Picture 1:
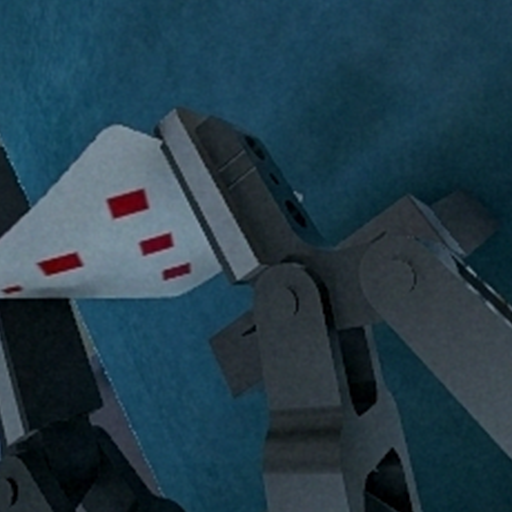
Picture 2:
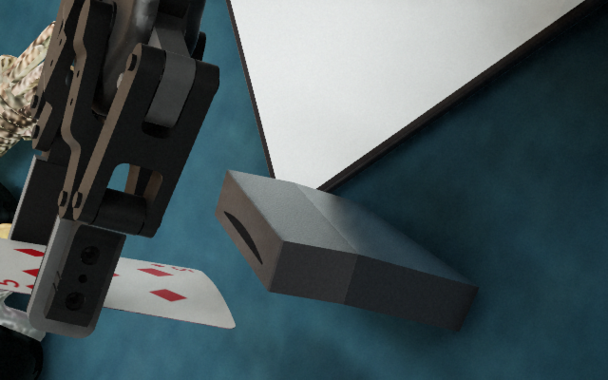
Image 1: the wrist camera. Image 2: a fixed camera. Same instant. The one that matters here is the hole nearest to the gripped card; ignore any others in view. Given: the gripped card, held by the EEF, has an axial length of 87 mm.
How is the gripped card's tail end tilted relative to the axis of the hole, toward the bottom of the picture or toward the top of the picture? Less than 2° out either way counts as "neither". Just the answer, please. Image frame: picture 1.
neither

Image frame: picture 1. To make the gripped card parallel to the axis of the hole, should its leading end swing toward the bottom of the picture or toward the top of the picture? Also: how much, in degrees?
0.4° down

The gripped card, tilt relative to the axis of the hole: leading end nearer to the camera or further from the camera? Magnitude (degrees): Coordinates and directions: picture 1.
0.3° nearer

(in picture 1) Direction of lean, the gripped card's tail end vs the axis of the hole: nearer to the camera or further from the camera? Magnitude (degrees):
0.3° further

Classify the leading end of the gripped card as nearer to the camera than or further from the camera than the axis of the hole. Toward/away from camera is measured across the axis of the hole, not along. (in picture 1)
further

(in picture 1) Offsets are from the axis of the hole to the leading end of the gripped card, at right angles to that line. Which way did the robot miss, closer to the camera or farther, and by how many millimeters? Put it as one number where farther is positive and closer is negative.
+22.5 mm
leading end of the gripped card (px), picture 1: (240, 252)
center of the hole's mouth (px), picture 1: (314, 290)
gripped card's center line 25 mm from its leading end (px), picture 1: (196, 245)
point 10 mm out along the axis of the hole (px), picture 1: (301, 289)
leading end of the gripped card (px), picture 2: (218, 295)
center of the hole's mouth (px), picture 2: (243, 232)
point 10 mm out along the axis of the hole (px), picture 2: (217, 227)
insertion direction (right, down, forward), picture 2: [0.92, 0.18, 0.35]
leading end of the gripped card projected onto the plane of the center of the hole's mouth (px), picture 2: (236, 298)
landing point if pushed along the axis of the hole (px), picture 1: (250, 253)
